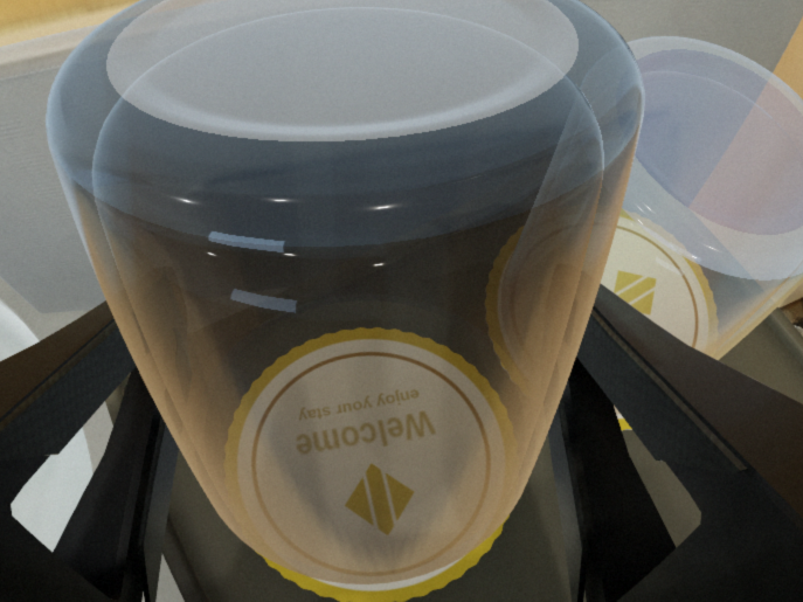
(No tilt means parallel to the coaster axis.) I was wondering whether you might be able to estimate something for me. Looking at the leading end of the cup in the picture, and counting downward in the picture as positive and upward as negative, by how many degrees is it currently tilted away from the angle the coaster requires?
+16°

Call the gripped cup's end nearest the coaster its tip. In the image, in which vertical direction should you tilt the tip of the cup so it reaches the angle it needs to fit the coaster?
Up

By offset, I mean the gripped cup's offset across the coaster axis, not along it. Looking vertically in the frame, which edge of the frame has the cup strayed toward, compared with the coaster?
The top edge

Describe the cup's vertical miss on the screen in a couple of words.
Too far up

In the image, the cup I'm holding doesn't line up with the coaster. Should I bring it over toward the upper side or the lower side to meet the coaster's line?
lower
